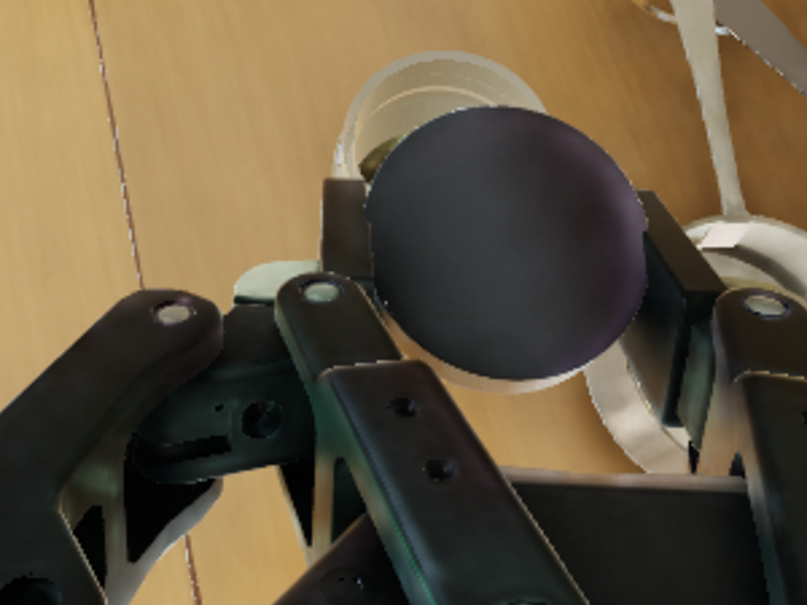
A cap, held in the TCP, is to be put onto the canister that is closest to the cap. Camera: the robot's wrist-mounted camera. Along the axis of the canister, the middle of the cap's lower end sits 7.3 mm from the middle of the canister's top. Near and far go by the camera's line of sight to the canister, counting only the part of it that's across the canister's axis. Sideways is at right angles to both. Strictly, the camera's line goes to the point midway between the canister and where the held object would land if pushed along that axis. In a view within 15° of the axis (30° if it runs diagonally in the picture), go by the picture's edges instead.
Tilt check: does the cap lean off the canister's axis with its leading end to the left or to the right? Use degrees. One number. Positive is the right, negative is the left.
-2

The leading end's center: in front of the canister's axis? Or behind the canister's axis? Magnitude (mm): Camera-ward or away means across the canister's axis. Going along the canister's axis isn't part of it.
20.8 mm in front

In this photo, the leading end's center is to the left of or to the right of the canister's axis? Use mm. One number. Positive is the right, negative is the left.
13.3

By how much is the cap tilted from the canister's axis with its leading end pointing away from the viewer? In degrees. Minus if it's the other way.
1

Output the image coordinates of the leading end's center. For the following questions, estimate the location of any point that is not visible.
(492,256)

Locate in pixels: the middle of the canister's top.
(448,141)

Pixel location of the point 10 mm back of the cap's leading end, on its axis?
(503,237)

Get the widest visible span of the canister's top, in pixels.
215

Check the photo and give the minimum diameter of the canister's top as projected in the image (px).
188

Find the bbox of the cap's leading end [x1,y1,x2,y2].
[357, 133, 628, 394]

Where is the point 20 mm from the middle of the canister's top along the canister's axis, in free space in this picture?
(461,89)

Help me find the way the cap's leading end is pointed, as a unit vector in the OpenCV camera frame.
[0.01, 0.42, 0.91]

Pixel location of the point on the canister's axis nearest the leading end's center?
(452,124)

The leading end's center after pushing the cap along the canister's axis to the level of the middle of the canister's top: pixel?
(486,270)

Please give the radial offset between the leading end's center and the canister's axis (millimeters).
24.6
